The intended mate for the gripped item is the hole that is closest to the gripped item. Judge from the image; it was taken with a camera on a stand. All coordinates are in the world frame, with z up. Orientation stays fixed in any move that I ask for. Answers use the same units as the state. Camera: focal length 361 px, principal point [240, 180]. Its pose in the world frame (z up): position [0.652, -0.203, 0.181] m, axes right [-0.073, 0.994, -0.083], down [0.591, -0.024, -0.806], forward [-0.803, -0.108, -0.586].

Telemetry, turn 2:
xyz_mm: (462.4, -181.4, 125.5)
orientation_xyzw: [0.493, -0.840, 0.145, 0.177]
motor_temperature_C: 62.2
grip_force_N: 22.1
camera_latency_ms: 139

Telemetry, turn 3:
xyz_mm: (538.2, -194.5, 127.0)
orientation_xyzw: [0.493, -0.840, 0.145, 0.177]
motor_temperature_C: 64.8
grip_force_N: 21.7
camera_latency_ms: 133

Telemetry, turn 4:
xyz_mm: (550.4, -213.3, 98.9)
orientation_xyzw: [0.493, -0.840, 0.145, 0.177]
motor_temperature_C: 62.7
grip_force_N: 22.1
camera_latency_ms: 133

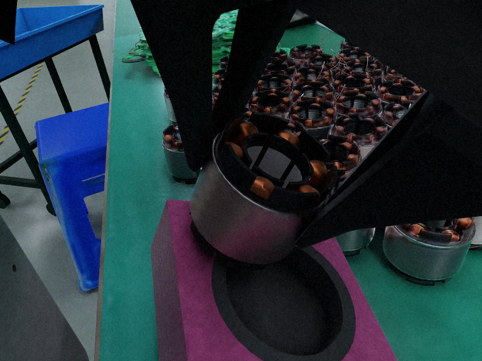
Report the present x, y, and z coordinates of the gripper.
(550.4, -213.3, 98.9)
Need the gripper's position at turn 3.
(538.2, -194.5, 127.0)
